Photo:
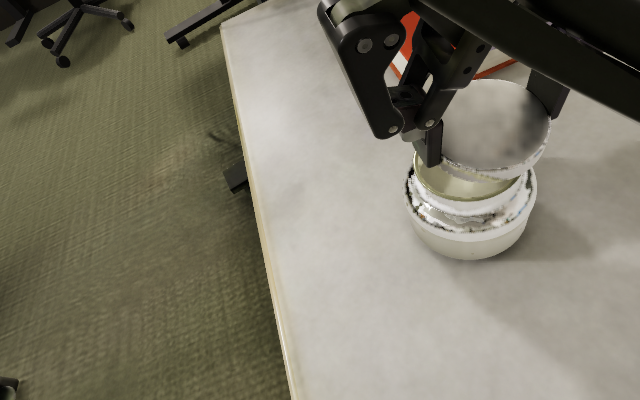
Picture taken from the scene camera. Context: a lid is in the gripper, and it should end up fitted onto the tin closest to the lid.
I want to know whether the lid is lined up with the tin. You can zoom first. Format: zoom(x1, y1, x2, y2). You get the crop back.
zoom(380, 60, 630, 310)
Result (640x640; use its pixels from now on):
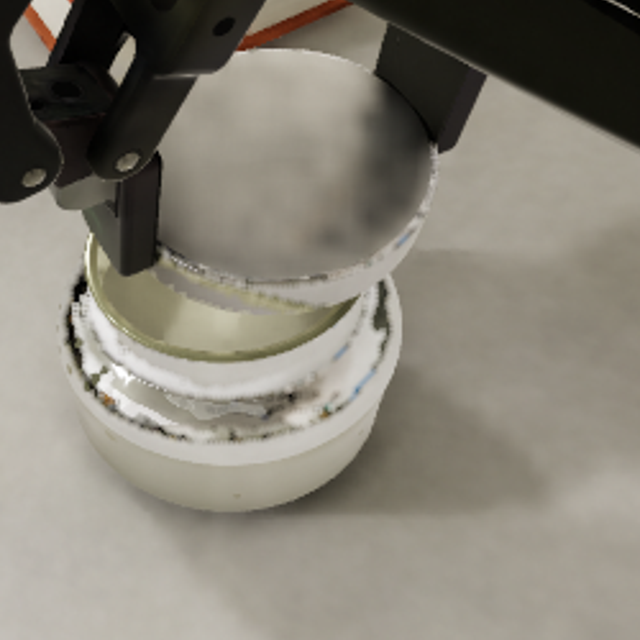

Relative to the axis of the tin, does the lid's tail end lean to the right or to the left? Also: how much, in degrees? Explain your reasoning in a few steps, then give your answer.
Lower end at (261,192)
10 mm back along its center line: (267,164)
If it were straight, that would be at (263,161)
The difference has a component of 3.9 px to the right
At about 5.09 px/mm, that's 3.9 / 5.09 = 0.8 mm
Its tail end leans asin(0.8 / 10) = 5° that way, so its lower end points to the left
Final answer: 5 deg right

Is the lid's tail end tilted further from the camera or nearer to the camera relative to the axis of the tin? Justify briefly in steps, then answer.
If it were straight, the lid would be seen about 41° from end-on
It's seen about 37° from end-on
Its tail end leans 41 - 37 = 4° nearer to the camera, so its lower end points further from the camera
Final answer: nearer

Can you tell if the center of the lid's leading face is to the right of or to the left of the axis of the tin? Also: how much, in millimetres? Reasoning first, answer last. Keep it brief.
Lower end at (261,192), tin at (220,247)
Gap along the axis ≈ 6.0 mm
Pushed straight on, it lands at (260,210)
Its miss has a component of 37.8 px to the right
Scale that way ≈ 4.76 px/mm
Offset = 37.8 / 4.76 = 7.9 mm
Final answer: 7.9 mm right

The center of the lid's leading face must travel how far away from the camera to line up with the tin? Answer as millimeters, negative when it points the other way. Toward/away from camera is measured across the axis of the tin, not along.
-10.7

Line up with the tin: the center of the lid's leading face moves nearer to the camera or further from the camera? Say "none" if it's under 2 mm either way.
nearer

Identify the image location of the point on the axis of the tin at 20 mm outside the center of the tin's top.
(221,187)

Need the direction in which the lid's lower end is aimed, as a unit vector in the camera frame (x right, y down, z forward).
[0.25, 0.45, 0.85]
